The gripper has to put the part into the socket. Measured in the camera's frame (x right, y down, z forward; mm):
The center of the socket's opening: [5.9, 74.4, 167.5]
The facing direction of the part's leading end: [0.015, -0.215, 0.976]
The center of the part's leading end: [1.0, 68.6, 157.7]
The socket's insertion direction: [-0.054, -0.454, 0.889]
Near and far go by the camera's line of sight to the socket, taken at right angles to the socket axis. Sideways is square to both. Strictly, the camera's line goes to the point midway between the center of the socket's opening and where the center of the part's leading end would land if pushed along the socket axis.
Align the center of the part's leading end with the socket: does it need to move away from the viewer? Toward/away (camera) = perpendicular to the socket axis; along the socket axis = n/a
Yes

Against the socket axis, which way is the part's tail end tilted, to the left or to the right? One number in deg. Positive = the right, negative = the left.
-3

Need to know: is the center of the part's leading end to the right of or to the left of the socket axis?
Left

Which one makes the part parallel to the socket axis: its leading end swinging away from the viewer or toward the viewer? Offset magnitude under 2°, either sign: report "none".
Toward
